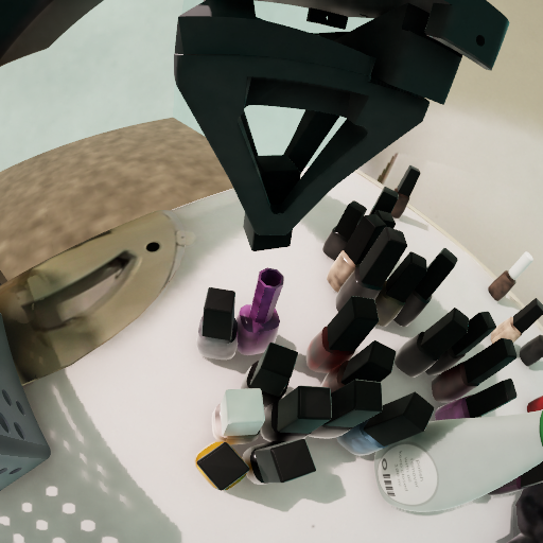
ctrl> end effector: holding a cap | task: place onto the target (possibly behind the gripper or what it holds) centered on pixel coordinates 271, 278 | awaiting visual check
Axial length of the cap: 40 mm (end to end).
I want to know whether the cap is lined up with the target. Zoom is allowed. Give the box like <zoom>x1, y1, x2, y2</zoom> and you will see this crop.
<zoom>150, 70, 370, 290</zoom>
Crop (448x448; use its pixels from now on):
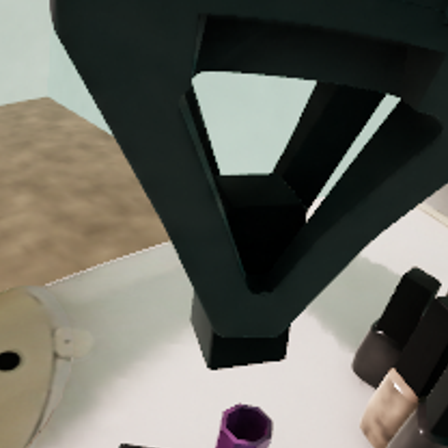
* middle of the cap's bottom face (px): [236, 337]
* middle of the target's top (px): [247, 424]
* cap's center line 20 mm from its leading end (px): [245, 270]
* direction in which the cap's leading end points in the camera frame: [-0.11, 0.64, 0.76]
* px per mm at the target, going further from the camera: 2.8
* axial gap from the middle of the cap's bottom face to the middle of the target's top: 24.8 mm
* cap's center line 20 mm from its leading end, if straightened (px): [253, 269]
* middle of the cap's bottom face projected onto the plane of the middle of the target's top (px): [221, 404]
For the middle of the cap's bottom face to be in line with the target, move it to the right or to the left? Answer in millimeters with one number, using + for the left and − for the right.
-8.3
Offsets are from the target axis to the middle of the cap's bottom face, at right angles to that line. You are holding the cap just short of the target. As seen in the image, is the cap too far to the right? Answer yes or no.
No
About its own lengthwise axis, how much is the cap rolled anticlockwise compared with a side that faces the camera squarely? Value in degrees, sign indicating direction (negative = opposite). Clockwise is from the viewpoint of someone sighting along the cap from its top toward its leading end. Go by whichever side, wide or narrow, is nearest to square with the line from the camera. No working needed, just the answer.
22
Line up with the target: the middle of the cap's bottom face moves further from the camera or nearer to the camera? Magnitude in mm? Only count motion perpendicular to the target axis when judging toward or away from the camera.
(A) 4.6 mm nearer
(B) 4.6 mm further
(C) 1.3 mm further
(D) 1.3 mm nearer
A
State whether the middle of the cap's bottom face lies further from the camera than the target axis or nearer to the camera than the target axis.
further
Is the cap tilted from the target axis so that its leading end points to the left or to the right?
right
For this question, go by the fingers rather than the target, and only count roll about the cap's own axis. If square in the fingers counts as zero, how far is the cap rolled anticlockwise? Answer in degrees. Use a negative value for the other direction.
10
